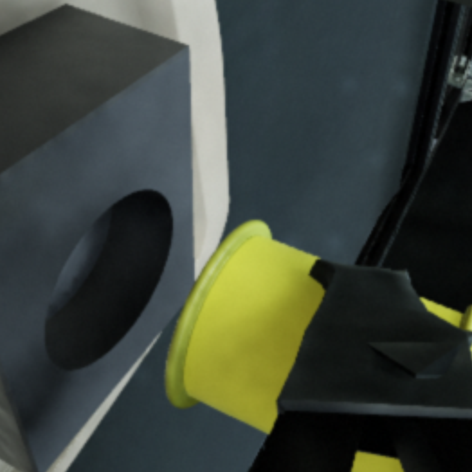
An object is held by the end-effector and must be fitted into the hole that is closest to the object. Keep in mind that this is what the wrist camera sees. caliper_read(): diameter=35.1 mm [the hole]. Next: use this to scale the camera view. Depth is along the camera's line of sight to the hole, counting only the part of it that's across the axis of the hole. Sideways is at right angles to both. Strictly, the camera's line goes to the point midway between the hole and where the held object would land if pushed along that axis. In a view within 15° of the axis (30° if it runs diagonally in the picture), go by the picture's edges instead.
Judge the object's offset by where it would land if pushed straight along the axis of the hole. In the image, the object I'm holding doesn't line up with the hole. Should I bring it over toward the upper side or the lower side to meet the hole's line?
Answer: lower
